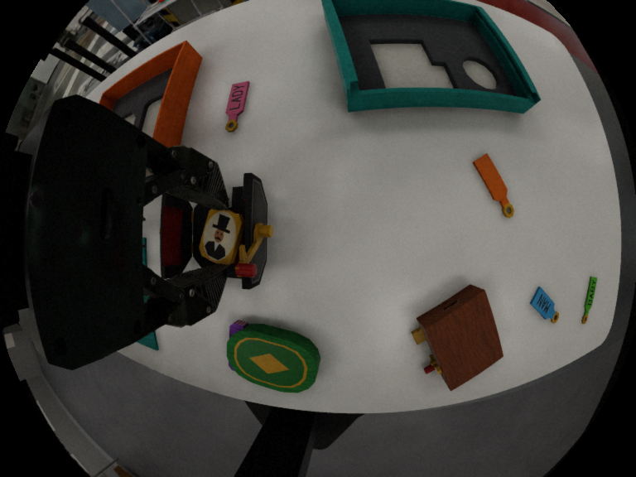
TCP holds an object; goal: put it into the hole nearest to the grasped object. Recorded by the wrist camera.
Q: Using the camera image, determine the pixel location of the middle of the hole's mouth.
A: (223, 236)
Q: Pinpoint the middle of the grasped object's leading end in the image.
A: (223, 236)
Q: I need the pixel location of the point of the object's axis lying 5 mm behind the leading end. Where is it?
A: (220, 236)
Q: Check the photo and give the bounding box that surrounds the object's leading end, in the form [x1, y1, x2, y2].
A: [201, 205, 248, 268]
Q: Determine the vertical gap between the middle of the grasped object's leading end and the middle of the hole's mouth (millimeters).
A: 3.5 mm
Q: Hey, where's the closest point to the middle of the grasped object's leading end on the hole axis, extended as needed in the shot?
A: (221, 236)
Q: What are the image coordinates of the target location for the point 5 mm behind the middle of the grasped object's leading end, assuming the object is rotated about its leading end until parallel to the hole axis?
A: (220, 236)
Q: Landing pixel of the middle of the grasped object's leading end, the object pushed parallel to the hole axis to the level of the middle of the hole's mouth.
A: (225, 236)
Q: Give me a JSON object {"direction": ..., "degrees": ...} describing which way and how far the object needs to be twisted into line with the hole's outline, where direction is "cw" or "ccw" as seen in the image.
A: {"direction": "ccw", "degrees": 19}
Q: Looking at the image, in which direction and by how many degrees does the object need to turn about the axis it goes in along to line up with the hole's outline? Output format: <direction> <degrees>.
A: counterclockwise 19
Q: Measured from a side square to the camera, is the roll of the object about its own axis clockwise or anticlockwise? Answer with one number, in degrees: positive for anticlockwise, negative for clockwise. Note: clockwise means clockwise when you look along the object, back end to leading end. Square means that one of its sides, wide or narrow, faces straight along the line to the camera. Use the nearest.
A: -18
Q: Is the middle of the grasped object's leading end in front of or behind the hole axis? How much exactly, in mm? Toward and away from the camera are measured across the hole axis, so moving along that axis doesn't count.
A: in front, 2.2 mm
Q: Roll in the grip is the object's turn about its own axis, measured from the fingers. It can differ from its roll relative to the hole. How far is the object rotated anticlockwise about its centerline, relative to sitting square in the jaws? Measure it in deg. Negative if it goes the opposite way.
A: -19
